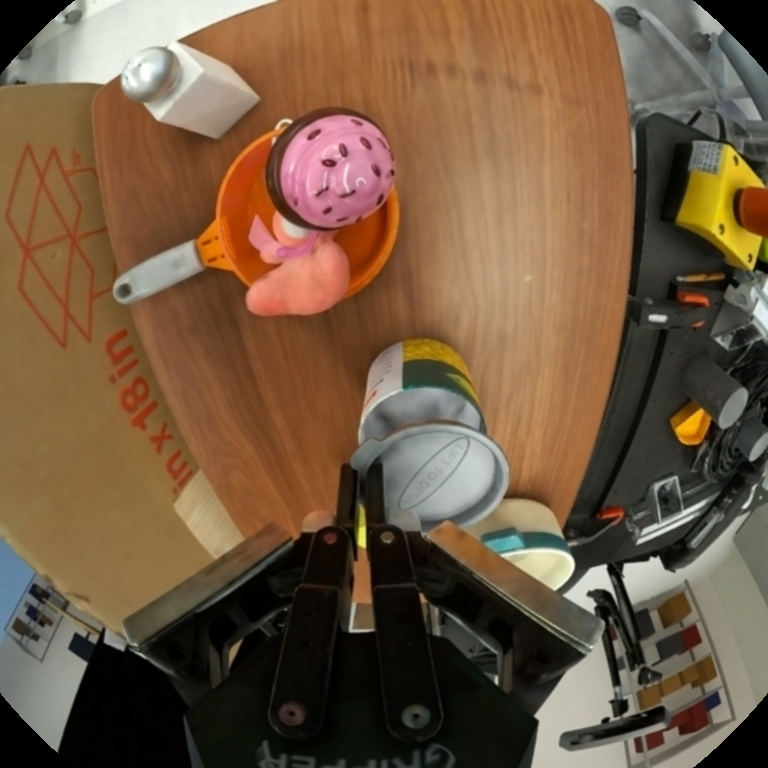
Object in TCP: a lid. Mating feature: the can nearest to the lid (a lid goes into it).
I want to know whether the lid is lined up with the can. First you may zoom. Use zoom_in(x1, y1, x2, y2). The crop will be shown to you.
zoom_in(330, 330, 560, 560)
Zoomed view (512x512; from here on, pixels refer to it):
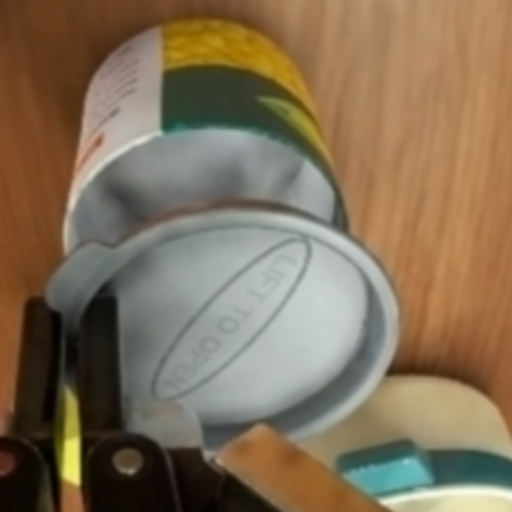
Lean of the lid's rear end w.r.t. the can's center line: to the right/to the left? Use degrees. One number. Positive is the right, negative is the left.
1
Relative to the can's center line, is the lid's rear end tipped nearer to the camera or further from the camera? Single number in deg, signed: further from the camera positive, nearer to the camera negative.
-6
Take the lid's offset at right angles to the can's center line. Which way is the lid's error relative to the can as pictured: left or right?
Right
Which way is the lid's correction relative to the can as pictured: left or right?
Left
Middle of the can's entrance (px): (208, 245)
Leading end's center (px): (226, 323)
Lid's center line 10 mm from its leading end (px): (230, 357)
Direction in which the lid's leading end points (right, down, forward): [0.04, -0.42, 0.91]
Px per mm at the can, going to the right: 4.4
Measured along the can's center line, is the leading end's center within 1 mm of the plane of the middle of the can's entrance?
No
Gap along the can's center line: 25 mm
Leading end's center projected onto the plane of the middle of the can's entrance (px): (220, 244)
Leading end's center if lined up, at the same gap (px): (213, 325)
